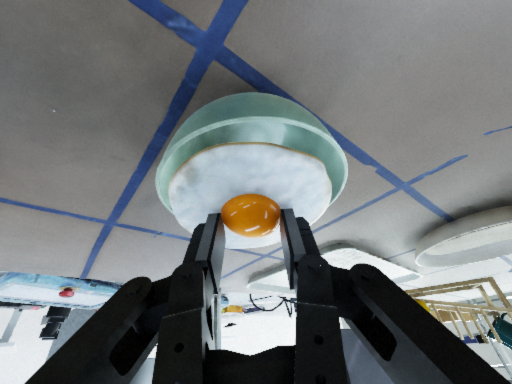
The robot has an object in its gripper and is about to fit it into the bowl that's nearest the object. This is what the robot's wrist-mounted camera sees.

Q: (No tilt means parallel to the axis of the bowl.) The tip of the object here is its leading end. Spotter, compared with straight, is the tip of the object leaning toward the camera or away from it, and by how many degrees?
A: Away from the camera, 6°
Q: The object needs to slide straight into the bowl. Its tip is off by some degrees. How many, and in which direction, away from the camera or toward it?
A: 6 degrees, away from the camera.
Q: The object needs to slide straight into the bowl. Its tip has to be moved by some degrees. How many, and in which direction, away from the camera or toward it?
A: 6 degrees, toward the camera.
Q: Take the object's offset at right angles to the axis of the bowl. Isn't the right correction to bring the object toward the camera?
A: No
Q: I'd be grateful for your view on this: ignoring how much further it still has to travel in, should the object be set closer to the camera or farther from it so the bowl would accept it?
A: farther
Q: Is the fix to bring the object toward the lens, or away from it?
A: Away from the lens, 6.5 mm.
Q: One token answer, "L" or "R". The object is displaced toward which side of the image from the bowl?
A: L
